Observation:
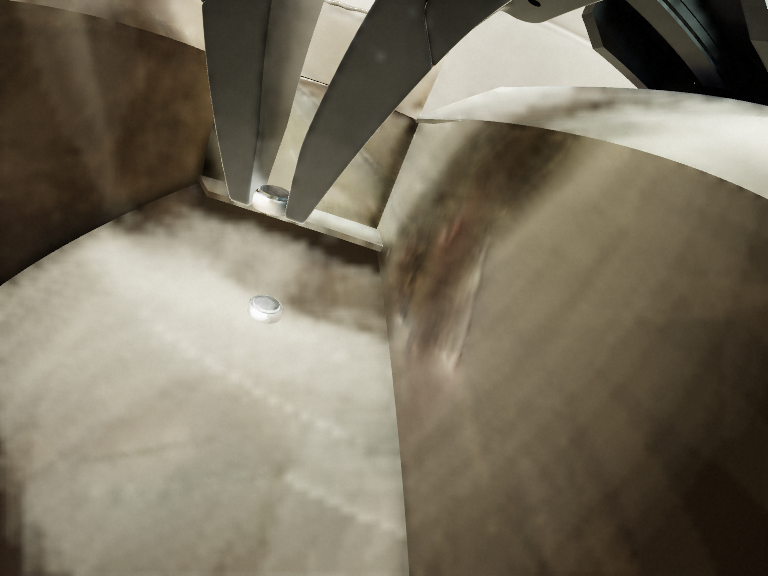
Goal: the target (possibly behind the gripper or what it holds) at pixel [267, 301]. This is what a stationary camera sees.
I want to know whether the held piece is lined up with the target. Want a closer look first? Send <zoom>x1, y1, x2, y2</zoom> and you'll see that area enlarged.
<zoom>120, 140, 340, 360</zoom>
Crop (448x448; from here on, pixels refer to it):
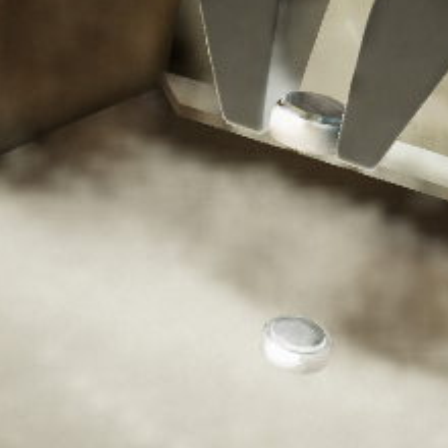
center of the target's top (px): (299, 329)
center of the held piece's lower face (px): (309, 136)
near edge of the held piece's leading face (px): (303, 153)
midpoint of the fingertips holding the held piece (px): (297, 136)
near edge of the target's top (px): (296, 349)
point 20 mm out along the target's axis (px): (337, 172)
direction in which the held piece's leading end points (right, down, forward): [-0.38, 0.80, 0.46]
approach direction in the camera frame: [-0.35, 0.84, 0.40]
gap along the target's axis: 24.6 mm
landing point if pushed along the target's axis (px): (263, 346)
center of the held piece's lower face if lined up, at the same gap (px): (349, 132)

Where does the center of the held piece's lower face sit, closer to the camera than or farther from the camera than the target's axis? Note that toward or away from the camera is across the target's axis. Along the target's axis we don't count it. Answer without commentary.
closer

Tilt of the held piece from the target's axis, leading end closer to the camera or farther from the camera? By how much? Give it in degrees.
farther, 4.4 deg

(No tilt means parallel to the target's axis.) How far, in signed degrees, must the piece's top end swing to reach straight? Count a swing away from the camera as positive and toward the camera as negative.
+4.4°
